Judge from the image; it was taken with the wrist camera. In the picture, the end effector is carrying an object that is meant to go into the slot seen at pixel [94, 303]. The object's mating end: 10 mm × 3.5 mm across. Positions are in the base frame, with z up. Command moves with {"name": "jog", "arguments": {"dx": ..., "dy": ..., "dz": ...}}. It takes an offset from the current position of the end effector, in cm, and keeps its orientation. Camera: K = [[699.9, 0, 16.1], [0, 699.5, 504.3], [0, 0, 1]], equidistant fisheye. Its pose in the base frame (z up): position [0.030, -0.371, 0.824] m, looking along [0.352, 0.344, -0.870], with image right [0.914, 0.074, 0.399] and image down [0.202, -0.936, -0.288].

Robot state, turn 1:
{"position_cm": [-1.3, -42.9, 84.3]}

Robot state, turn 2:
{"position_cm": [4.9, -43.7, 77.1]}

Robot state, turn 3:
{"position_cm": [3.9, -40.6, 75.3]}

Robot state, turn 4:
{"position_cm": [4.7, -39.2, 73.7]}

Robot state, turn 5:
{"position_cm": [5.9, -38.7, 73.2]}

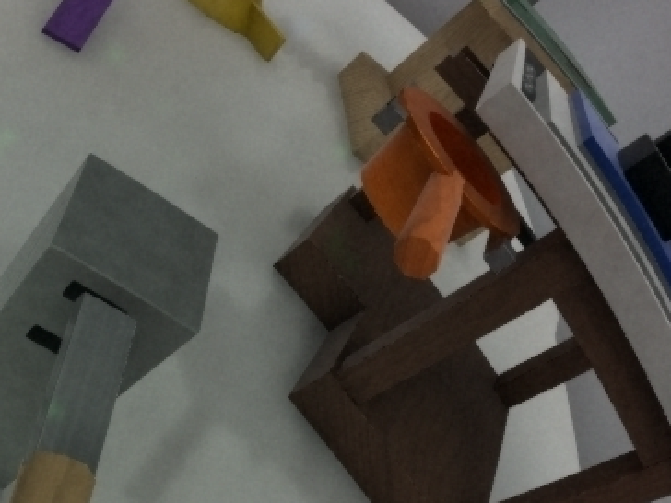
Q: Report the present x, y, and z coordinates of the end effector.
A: [5.9, -38.7, 73.2]
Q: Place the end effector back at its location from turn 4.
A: {"name": "jog", "arguments": {"dx": -1.2, "dy": -0.5, "dz": 0.5}}
